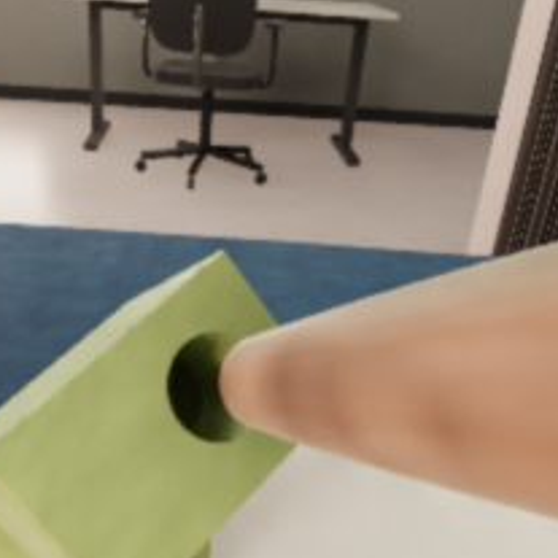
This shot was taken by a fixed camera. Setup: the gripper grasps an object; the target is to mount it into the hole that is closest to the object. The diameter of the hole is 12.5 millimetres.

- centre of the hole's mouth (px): (218, 387)
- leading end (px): (256, 382)
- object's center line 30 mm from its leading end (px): (442, 382)
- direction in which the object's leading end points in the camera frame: [-0.36, -0.03, 0.93]
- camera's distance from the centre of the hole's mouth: 8.4 cm
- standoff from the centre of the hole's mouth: 8.8 mm
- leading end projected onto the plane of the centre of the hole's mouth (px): (218, 389)
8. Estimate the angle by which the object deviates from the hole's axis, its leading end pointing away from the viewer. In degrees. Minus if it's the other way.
+6.6
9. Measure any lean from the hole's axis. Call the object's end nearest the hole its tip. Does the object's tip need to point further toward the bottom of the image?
Yes
